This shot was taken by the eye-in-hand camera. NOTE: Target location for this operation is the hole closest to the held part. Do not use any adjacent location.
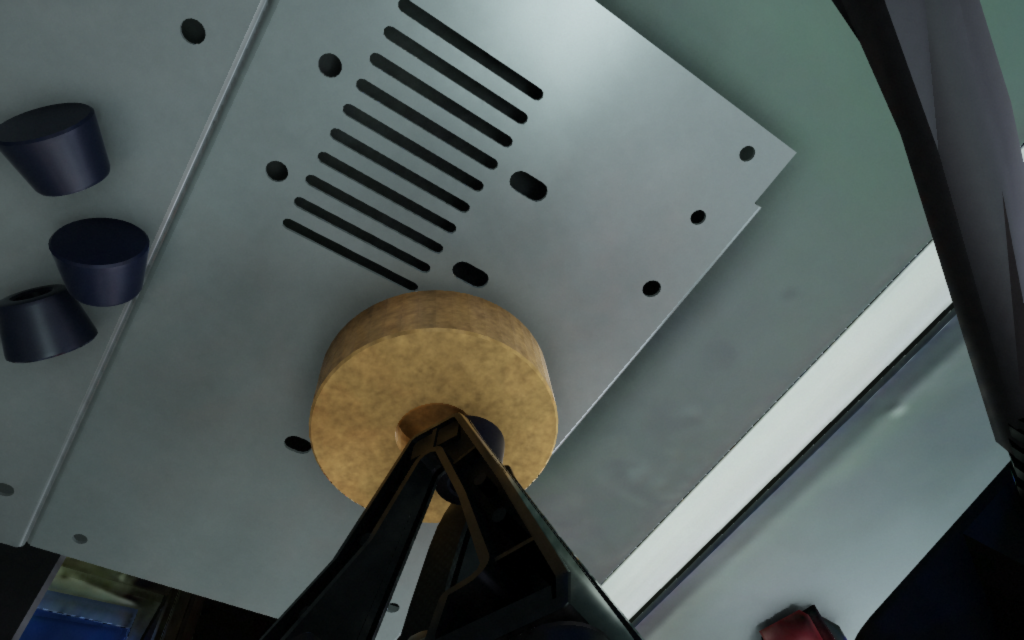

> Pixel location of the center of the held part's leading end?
[465, 444]
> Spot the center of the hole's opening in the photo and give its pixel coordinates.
[435, 435]
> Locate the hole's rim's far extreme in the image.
[437, 466]
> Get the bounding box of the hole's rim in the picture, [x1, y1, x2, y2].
[395, 403, 475, 466]
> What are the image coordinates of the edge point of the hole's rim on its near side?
[434, 403]
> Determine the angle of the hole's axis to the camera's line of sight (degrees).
40
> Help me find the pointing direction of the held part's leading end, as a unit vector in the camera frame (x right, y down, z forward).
[-0.08, -0.52, 0.85]
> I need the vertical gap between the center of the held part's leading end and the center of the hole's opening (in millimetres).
7
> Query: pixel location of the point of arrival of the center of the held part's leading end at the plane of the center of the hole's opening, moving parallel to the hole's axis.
[464, 425]
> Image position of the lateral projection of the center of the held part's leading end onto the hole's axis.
[436, 455]
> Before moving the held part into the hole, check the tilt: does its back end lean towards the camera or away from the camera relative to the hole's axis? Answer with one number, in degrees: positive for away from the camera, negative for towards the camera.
1
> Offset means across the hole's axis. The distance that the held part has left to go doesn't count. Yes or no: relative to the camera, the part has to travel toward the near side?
No
